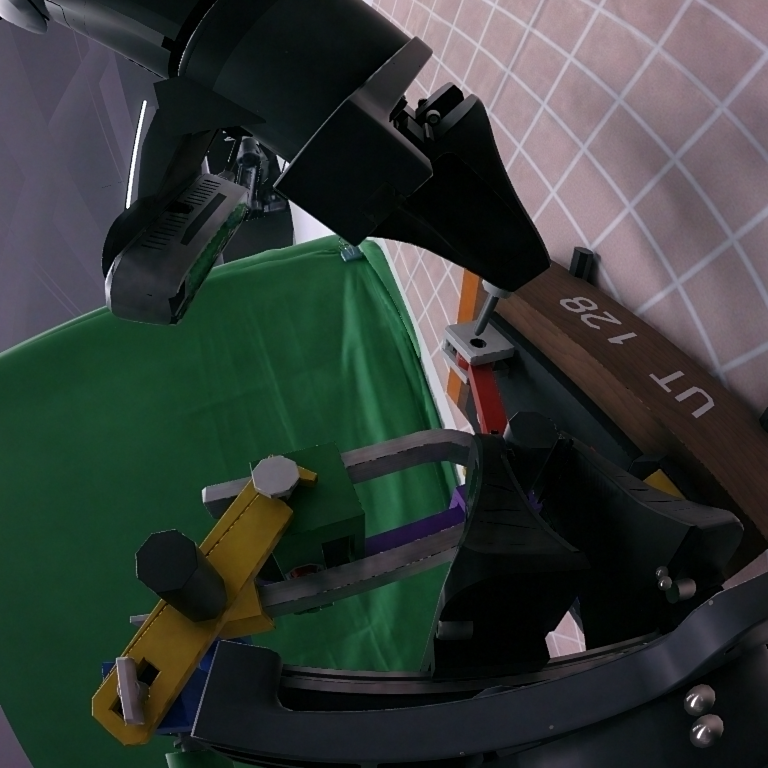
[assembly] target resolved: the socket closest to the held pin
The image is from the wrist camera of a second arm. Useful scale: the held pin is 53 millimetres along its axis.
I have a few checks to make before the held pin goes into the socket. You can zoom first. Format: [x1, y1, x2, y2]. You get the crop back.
[430, 280, 530, 380]
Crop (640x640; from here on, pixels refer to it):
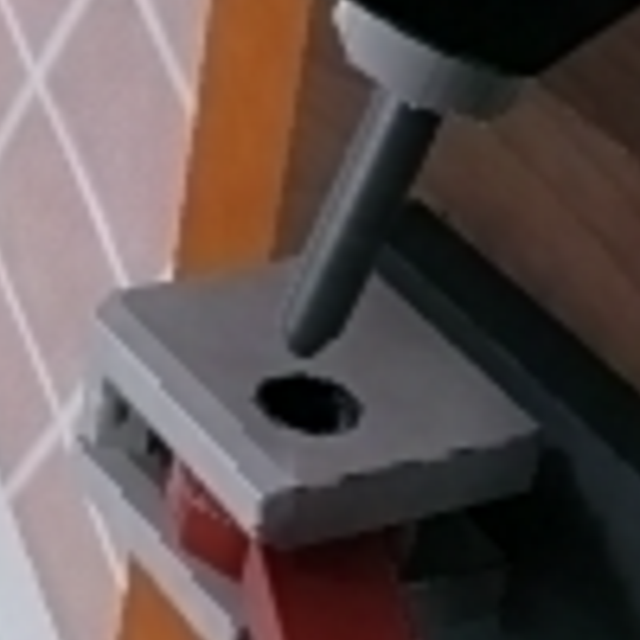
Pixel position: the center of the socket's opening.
(308,405)
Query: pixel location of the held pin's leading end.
(296,347)
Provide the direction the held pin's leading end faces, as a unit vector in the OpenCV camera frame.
[-0.19, 0.65, 0.73]
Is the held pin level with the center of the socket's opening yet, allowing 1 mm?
no
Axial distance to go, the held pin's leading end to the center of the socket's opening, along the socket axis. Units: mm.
5.7 mm
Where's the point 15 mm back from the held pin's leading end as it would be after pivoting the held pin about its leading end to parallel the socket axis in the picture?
(329,167)
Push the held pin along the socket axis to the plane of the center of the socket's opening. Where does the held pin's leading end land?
(284,412)
